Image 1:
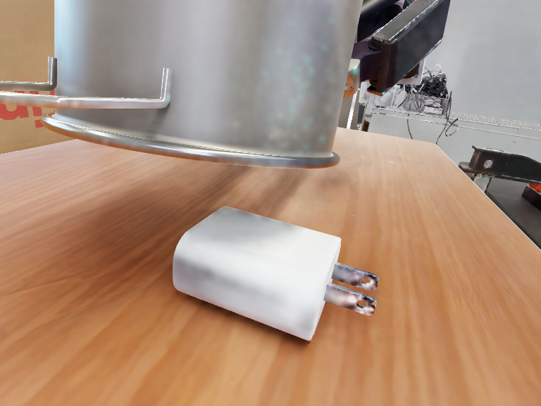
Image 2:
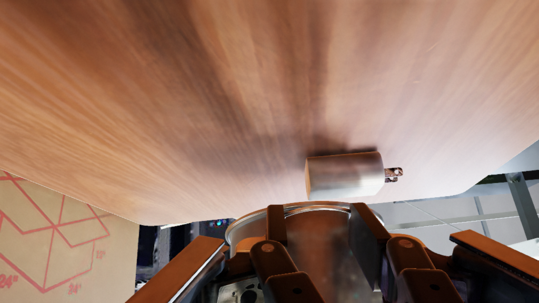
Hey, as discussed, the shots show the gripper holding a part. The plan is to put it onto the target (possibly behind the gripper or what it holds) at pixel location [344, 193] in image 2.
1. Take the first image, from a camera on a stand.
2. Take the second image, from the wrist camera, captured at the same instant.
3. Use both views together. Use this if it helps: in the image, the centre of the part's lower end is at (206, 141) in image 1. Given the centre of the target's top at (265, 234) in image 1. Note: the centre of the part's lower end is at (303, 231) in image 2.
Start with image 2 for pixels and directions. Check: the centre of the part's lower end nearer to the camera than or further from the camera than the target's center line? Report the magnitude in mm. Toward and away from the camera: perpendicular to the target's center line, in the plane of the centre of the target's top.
nearer, 14 mm

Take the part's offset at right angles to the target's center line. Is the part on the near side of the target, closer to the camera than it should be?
Yes

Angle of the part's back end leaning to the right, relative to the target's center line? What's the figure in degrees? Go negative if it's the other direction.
0

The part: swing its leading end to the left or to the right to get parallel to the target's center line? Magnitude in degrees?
0 deg

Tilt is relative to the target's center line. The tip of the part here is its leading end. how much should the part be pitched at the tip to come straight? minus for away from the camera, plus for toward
+9°

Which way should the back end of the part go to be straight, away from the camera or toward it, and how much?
Away from the camera, 9 degrees.
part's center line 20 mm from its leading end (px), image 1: (212, 83)
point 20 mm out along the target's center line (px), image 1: (272, 178)
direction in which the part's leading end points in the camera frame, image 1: [-0.15, 0.96, 0.25]
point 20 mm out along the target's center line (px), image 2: (349, 223)
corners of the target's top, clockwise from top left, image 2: (309, 190), (385, 183), (375, 196), (307, 202)
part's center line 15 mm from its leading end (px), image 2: (306, 256)
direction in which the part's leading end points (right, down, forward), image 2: [-0.05, -0.86, 0.51]
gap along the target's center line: 24 mm
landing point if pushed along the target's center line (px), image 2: (299, 193)
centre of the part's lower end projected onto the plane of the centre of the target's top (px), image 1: (204, 202)
